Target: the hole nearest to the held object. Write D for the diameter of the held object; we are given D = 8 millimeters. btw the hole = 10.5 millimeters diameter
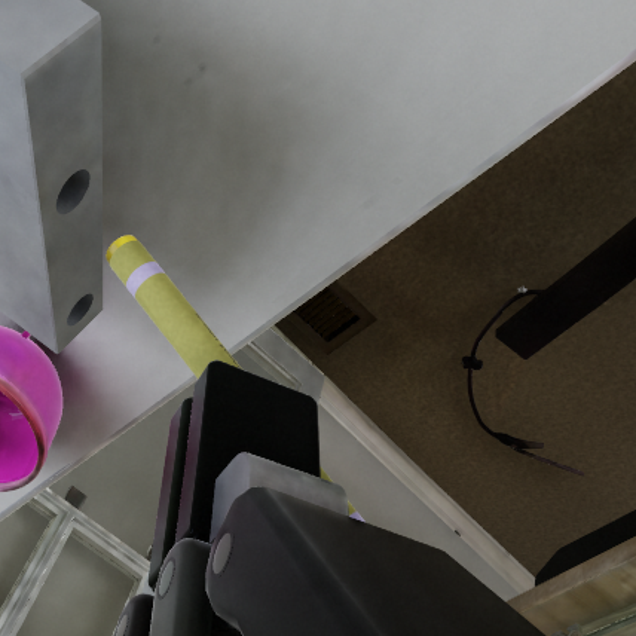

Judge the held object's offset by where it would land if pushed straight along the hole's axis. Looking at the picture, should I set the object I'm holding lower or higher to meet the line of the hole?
higher
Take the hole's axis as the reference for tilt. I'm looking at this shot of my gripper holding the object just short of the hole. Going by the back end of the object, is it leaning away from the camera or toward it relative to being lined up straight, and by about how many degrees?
Toward the camera, 10°
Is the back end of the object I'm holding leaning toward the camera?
Yes.
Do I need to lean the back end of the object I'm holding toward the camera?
No.
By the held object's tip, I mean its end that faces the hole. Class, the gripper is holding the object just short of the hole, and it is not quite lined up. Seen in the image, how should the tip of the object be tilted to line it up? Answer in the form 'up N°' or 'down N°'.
down 14°
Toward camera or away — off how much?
2 mm away from the camera.
